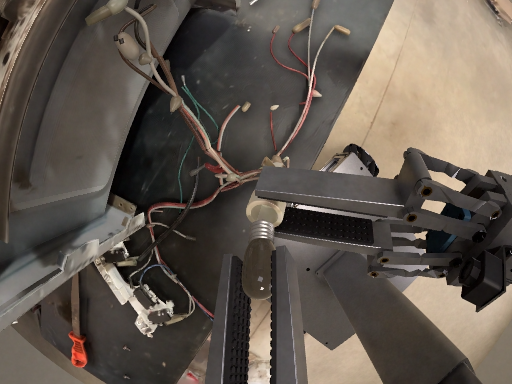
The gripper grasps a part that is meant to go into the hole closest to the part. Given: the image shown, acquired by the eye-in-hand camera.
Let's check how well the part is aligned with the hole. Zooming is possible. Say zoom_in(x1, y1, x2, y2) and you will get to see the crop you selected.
zoom_in(180, 200, 310, 330)
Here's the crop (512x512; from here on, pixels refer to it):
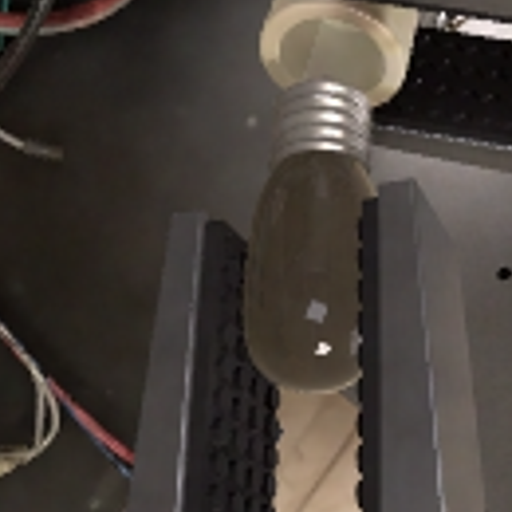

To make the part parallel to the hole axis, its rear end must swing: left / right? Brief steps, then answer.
Leading end at [323, 81]
30 mm back along its center line: [316, 271]
If it were straight, that would be at [269, 250]
The difference has a component of 51.5 px right
At about 8.15 px/mm, that's 51.5 / 8.15 = 6.3 mm
Its rear end leans asin(6.3 / 30) = 12° that way, so its leading end points left
So: left

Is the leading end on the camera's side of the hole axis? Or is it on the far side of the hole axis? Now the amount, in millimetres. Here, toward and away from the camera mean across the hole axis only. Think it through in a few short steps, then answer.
Leading end at [323, 81], hole at [330, 61]
Gap along the axis ≈ 2.4 mm
Pushed straight in, it lands at [327, 70]
Its miss has a component of 9.5 px away from the camera
Scale that way ≈ 4.91 px/mm
Offset = 9.5 / 4.91 = 1.9 mm
So: 1.9 mm to the far side

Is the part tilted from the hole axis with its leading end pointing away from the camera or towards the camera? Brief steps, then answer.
If it were straight, the part would be seen about 46° from end-on
It's seen about 52° from end-on
Its rear end leans 52 - 46 = 6° away from the camera, so its leading end points towards the camera
So: towards

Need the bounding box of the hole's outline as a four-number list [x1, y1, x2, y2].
[278, 20, 383, 99]

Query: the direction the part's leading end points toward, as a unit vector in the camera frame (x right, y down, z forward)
[0.05, -0.71, 0.70]

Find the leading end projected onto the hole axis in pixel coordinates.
[327, 72]
